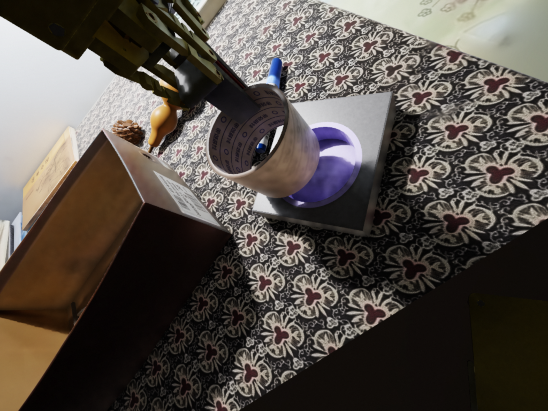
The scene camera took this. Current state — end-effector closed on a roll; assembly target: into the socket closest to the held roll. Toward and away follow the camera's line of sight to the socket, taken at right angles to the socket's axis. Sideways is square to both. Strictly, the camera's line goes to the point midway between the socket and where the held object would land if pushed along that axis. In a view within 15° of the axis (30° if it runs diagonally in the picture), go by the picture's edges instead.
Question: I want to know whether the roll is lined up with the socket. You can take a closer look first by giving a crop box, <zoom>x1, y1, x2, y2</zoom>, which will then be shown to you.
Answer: <zoom>200, 80, 400, 280</zoom>
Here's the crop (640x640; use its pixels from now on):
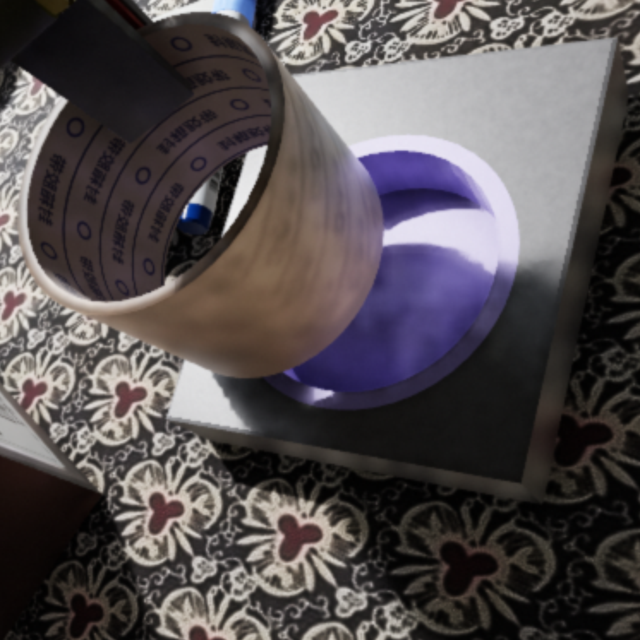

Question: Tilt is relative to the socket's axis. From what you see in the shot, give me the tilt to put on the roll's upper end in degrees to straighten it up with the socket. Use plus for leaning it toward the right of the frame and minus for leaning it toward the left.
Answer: 3°
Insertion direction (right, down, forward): [0.51, 0.30, 0.81]
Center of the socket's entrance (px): (363, 267)

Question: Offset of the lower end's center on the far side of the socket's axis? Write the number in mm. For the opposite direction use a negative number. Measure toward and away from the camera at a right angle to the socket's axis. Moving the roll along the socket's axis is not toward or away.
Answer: 19.6

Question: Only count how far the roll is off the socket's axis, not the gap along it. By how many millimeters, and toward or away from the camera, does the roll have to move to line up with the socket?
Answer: 19.6 mm toward the camera.

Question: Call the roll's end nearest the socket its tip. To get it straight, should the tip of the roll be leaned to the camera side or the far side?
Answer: Lean it 4° to the camera side.

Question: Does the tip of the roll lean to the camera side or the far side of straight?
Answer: It leans to the far side, by 4°.
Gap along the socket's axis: 15.3 mm
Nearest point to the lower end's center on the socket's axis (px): (343, 244)
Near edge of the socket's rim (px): (449, 350)
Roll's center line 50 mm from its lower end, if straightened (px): (166, 165)
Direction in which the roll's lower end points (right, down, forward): [0.51, 0.21, 0.83]
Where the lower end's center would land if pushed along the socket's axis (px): (284, 274)
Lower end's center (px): (261, 253)
